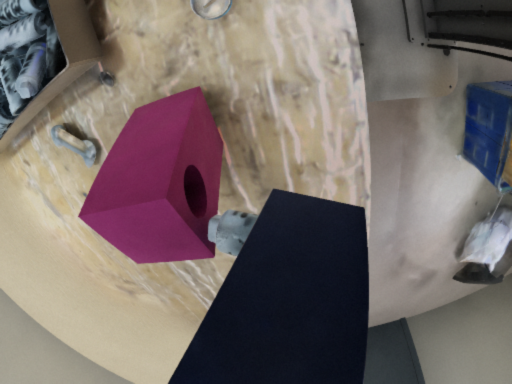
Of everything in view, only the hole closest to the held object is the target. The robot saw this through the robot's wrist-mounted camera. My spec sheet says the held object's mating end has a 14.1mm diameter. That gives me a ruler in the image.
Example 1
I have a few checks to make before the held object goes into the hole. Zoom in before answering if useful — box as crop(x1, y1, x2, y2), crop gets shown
crop(140, 130, 320, 310)
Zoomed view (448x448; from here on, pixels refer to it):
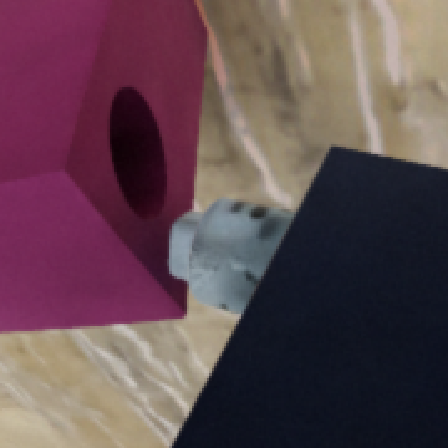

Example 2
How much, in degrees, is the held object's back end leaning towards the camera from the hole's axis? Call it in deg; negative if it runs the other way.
5

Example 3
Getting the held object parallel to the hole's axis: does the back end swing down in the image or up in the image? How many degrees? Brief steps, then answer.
Leading end at (178, 241)
10 mm back along its center line: (251, 259)
If it were straight, that would be at (253, 230)
The difference has a component of 27.9 px down in the image
At about 8.0 px/mm, that's 27.9 / 8.0 = 3.5 mm
Its back end leans asin(3.5 / 10) = 20° that way, so its leading end points up in the image
Answer: up, 20°

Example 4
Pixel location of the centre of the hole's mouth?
(140, 153)

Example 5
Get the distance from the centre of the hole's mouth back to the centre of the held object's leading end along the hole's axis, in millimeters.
2.6 mm

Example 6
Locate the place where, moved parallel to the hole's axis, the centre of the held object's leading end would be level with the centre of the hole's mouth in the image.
(160, 244)

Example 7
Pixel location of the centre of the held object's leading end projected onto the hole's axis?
(158, 149)
